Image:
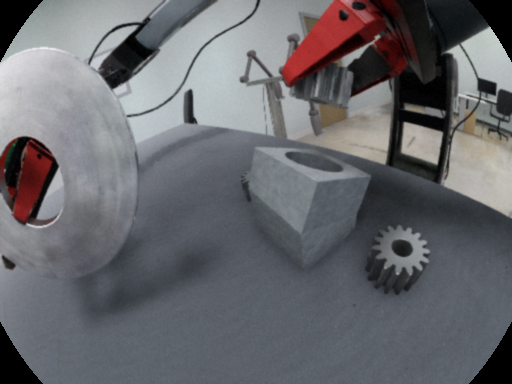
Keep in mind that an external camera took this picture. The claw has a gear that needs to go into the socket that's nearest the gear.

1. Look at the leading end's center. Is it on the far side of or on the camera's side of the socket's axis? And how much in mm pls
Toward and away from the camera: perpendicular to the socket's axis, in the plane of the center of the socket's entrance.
Unclear from this view: somewhere between 3.0 mm to the camera's side and 11.0 mm to the far side. I'd look again from closer, or from another side.
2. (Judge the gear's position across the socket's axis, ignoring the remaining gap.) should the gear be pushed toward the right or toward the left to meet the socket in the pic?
toward the right
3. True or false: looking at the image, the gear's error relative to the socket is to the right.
False
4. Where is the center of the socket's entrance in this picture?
(314, 160)
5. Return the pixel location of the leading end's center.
(318, 101)
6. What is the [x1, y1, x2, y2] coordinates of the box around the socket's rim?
[284, 151, 343, 172]
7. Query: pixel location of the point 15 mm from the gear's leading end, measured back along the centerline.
(322, 81)
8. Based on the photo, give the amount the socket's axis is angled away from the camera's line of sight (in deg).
77
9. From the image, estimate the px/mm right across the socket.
1.4
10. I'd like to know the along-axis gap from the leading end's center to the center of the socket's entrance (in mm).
41.7
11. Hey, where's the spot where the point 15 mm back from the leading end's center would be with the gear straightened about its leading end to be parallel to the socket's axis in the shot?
(322, 81)
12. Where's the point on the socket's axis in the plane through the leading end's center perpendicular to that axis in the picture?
(327, 103)
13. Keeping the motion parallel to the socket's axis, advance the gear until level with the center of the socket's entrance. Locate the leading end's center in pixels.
(306, 157)
